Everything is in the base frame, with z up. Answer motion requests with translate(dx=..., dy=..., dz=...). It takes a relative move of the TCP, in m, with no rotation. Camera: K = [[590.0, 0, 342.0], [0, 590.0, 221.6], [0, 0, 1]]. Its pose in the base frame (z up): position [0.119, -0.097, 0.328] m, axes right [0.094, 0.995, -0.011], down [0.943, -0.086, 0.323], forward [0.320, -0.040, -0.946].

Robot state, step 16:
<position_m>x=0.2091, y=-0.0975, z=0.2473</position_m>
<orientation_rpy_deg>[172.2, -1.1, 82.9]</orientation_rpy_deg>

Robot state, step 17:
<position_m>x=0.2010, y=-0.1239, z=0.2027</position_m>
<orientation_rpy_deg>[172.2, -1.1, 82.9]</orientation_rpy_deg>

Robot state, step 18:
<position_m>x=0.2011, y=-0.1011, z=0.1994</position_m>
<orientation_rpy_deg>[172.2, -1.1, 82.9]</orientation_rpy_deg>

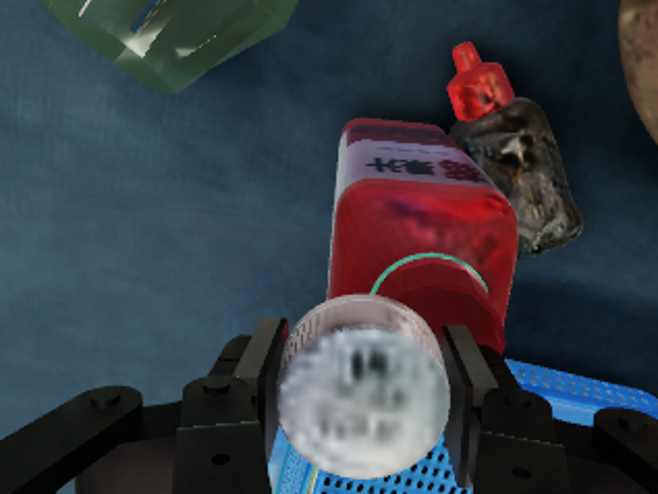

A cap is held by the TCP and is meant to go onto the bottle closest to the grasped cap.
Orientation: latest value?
[172.2, -1.1, 82.9]
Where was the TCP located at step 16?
x=0.2091, y=-0.0975, z=0.2473
